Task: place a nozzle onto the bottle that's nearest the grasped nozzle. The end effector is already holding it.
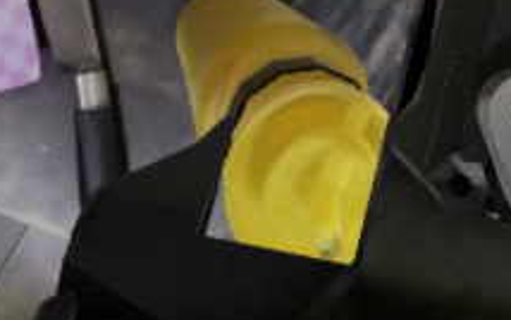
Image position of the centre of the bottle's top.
x=306, y=142
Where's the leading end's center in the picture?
x=315, y=169
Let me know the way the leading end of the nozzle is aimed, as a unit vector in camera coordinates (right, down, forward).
[-0.09, -0.09, 0.99]
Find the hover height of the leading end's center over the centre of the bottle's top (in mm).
8.9 mm
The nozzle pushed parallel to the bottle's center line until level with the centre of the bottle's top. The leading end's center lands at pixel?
x=308, y=158
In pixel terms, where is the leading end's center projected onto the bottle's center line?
x=313, y=152
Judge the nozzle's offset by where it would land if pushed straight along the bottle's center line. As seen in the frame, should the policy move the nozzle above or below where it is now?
Above
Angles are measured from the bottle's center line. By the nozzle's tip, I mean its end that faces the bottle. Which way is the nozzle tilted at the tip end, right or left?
Right
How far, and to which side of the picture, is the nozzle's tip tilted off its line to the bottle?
10.4° to the right
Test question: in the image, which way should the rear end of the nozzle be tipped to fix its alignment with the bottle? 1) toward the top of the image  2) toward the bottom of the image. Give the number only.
2
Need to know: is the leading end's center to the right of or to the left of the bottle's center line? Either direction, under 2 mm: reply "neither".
neither
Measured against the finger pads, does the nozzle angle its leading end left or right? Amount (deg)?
Right, 0.6°
